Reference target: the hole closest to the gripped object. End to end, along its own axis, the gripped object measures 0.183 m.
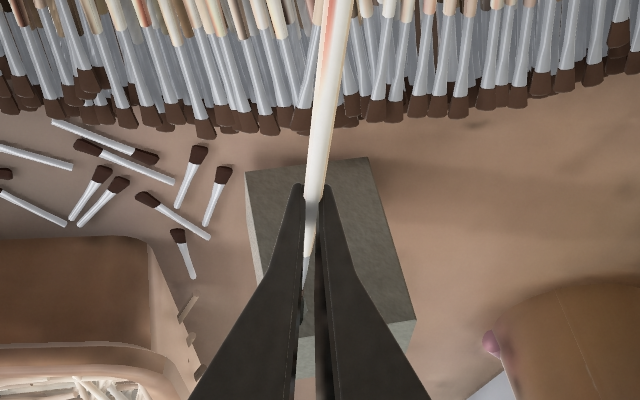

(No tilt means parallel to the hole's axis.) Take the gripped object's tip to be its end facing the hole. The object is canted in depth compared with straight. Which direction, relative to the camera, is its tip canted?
Away from the camera

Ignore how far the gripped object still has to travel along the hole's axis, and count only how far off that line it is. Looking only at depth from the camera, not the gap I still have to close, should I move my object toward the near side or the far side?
Toward the near side.

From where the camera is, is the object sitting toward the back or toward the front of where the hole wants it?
back

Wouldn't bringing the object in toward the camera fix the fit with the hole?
Yes
